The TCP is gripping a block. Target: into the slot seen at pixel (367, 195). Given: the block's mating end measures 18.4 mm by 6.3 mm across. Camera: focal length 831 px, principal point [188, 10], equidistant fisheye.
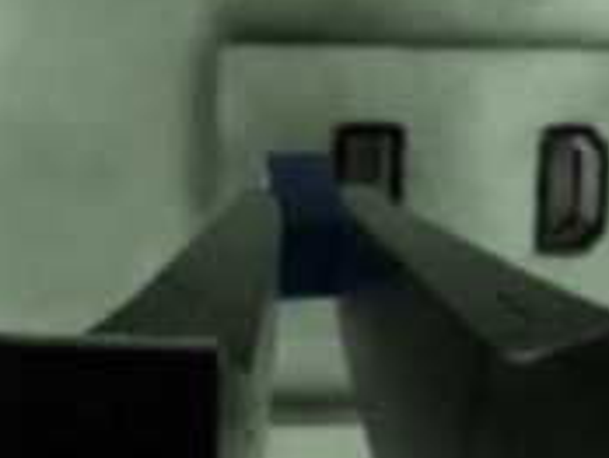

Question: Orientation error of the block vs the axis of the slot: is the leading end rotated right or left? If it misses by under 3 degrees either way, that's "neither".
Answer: neither
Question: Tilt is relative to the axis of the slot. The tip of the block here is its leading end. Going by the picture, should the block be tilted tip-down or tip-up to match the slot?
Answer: tip-down
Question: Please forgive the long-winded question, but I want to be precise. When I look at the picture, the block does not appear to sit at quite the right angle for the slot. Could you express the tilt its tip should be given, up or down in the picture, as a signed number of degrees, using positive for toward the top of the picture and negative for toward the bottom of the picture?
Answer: -6°
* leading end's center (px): [290, 205]
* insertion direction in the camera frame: [0.05, 0.08, 1.00]
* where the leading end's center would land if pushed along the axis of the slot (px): [286, 196]
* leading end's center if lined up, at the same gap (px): [377, 203]
